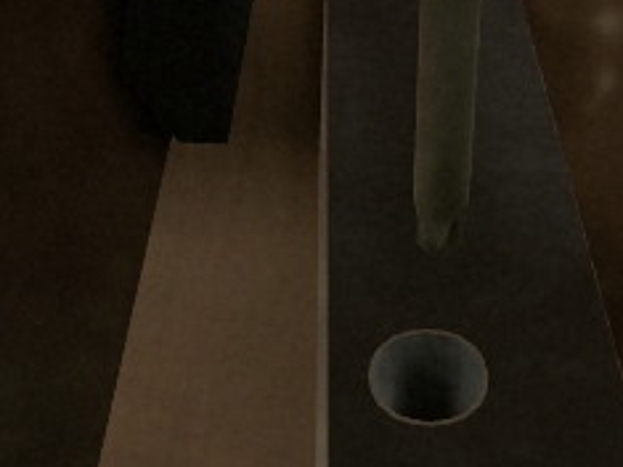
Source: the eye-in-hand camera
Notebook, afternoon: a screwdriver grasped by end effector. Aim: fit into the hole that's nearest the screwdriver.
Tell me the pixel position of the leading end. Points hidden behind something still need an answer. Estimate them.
[438, 257]

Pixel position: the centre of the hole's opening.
[428, 375]

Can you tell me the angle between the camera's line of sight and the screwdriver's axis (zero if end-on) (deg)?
35

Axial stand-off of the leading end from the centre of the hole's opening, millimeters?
12 mm

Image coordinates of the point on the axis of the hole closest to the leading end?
[434, 256]

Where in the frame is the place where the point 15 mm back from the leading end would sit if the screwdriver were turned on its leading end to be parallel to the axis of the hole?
[445, 107]

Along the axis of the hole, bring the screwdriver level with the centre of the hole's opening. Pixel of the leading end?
[432, 376]

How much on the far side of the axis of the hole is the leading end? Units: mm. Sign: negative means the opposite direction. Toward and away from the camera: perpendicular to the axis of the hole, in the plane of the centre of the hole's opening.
0

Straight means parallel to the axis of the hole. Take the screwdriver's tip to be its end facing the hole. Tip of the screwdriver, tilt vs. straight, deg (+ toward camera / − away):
-17°

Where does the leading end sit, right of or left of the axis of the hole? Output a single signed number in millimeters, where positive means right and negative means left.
0

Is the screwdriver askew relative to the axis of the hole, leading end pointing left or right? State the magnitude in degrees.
0 deg
